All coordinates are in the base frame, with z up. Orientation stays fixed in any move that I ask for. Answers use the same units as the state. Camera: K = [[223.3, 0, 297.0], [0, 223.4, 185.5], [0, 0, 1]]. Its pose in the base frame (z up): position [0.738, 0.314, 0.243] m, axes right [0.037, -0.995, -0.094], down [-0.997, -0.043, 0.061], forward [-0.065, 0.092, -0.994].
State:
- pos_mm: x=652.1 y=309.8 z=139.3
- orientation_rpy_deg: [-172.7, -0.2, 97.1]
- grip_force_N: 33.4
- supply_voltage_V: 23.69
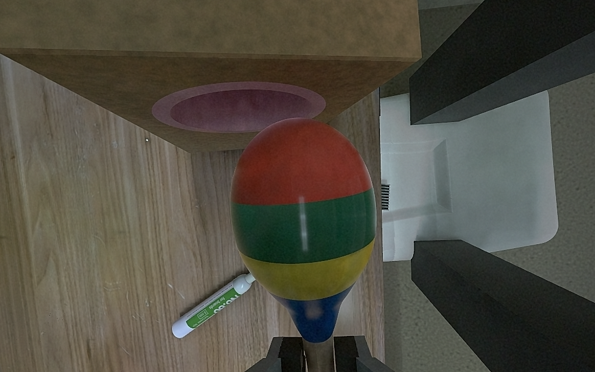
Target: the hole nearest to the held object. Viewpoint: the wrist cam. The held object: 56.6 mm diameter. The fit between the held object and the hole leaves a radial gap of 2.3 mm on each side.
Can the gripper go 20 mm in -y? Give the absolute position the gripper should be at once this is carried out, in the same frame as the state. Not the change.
x=652.1 y=289.8 z=139.3
